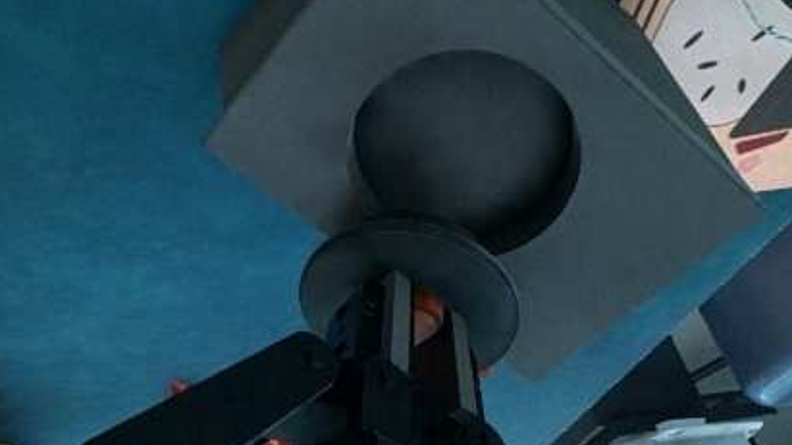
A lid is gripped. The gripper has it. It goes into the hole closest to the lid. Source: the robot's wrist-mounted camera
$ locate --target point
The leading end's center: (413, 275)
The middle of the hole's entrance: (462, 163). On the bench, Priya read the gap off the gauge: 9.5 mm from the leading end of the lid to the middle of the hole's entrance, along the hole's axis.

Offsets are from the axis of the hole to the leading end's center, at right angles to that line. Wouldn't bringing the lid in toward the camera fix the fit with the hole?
Yes
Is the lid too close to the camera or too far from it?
Too far
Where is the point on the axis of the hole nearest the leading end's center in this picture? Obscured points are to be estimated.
(462, 179)
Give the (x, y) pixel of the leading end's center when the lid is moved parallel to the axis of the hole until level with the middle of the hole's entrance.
(415, 257)
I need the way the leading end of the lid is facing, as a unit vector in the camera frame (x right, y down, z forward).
[0.17, -0.59, 0.79]
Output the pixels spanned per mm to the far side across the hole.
3.2
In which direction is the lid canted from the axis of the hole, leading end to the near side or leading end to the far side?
Near side
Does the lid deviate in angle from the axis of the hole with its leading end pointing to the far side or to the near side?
Near side
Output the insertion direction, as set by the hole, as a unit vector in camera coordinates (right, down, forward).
[0.08, -0.49, 0.87]
